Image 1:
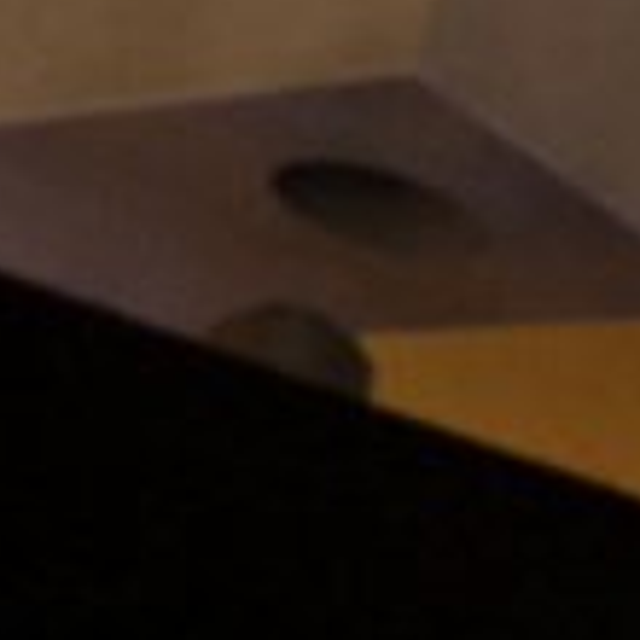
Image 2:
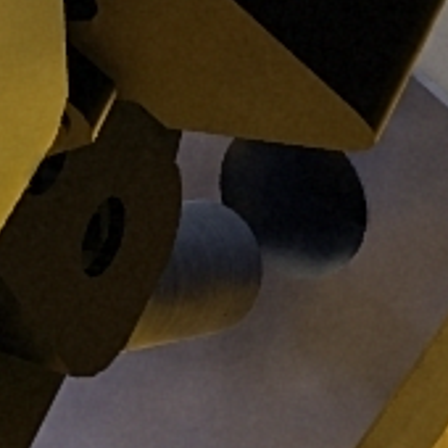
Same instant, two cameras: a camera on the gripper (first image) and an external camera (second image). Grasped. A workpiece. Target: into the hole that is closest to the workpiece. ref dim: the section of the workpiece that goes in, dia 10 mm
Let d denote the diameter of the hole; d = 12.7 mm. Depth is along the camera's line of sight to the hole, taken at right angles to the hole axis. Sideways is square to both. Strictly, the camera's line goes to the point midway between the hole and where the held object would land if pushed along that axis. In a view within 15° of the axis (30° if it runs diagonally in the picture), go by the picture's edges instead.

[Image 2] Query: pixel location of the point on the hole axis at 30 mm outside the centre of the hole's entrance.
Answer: (80,339)
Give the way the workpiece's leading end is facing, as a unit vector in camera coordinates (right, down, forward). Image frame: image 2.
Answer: [0.46, -0.09, 0.88]
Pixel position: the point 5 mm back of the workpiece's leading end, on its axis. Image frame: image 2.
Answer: (179,271)
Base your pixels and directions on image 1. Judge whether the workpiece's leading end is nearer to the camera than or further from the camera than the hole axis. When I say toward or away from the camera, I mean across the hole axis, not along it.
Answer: Further
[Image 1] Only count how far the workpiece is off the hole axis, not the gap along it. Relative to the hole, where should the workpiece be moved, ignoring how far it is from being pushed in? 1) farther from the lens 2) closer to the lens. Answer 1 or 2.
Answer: 2
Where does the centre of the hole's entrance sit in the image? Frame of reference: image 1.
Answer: (381,211)
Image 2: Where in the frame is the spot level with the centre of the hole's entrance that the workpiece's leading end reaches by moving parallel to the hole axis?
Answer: (267,229)
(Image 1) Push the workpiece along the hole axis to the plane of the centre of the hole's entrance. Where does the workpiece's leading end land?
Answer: (332,213)
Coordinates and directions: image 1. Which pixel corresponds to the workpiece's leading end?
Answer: (292,341)
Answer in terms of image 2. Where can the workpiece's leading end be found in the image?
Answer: (212,265)
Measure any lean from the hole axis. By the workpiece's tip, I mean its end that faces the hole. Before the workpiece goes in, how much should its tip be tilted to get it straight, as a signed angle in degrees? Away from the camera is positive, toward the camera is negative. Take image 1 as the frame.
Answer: -15°
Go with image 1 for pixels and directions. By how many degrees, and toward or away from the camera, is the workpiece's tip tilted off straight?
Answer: 15 degrees, away from the camera.
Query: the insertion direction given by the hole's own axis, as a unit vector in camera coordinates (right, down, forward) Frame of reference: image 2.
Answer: [0.50, -0.35, 0.79]
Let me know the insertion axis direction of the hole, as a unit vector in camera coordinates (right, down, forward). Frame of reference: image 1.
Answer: [0.30, -0.88, 0.36]
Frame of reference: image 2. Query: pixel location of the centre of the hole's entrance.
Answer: (292,198)
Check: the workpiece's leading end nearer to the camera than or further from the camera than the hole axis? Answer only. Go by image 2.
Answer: Further
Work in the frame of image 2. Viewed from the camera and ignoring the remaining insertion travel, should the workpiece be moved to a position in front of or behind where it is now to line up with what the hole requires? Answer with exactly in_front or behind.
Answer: in_front
